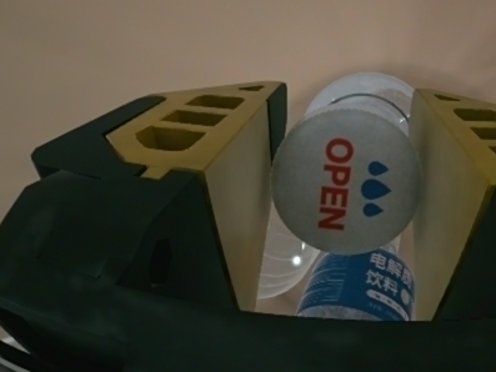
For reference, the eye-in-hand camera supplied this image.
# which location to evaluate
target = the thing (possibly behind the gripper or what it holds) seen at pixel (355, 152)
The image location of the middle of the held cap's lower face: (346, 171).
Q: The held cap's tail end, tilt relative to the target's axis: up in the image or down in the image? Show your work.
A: Leading end at (346, 171)
10 mm back along its center line: (346, 181)
If it were straight, that would be at (339, 177)
The difference has a component of 4.0 px down in the image
At about 4.28 px/mm, that's 4.0 / 4.28 = 0.9 mm
Its tail end leans asin(0.9 / 10) = 5° that way, so its leading end points up in the image
Answer: Down
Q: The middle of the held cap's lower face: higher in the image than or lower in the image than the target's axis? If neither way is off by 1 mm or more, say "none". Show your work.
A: Leading end at (346, 171), target at (355, 152)
Gap along the axis ≈ 13.7 mm
Pushed straight on, it lands at (353, 164)
Its miss has a component of 12.4 px down in the image
Scale that way ≈ 3.51 px/mm
Offset = 12.4 / 3.51 = 3.5 mm
Answer: Lower
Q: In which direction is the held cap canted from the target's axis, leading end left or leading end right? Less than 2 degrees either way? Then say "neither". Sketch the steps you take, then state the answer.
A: Leading end at (346, 171)
10 mm back along its center line: (346, 181)
If it were straight, that would be at (339, 177)
The difference has a component of 7.4 px right
At about 4.34 px/mm, that's 7.4 / 4.34 = 1.7 mm
Its tail end leans asin(1.7 / 10) = 10° that way, so its leading end points left
Answer: Left
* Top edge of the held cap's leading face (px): (346, 102)
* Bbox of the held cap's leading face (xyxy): [277, 103, 414, 235]
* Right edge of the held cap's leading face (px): (415, 169)
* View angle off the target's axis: 10 degrees
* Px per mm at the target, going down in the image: 3.5
